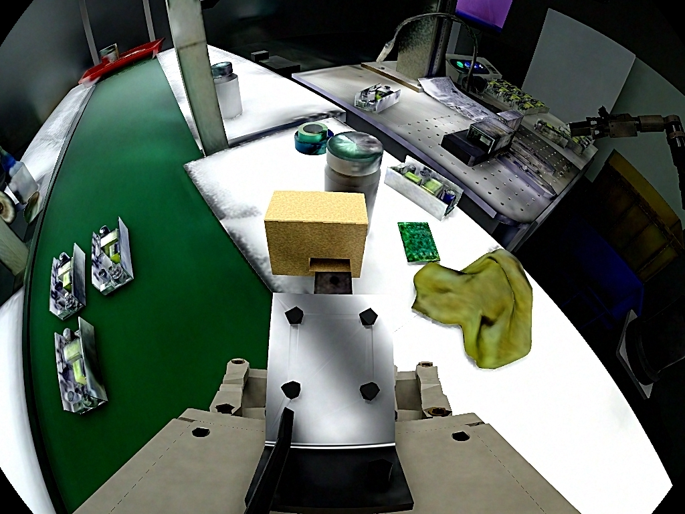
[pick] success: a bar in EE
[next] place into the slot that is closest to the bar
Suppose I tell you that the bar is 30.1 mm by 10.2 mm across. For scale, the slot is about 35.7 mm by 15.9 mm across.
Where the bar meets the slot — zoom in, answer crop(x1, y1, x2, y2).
crop(260, 210, 360, 310)
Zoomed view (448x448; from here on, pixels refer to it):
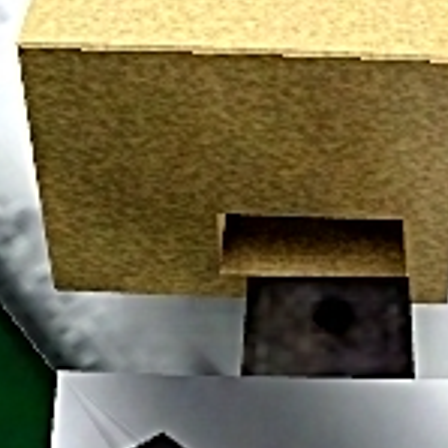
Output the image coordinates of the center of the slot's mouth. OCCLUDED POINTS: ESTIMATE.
(314, 248)
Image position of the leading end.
(328, 295)
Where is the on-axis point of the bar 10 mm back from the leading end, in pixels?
(328, 334)
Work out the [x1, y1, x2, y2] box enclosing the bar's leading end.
[248, 275, 409, 314]
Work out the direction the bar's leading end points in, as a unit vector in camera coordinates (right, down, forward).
[-0.02, -0.68, 0.73]
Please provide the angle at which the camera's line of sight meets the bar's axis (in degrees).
47
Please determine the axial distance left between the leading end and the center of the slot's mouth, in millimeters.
4
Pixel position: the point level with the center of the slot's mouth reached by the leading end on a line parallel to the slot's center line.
(328, 278)
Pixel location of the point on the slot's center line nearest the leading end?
(313, 264)
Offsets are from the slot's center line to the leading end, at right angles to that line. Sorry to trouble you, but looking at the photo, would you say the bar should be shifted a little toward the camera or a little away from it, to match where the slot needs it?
toward
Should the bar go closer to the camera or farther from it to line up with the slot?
Closer
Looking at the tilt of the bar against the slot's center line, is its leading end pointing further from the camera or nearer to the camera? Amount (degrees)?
0 degrees
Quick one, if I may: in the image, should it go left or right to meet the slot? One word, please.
left
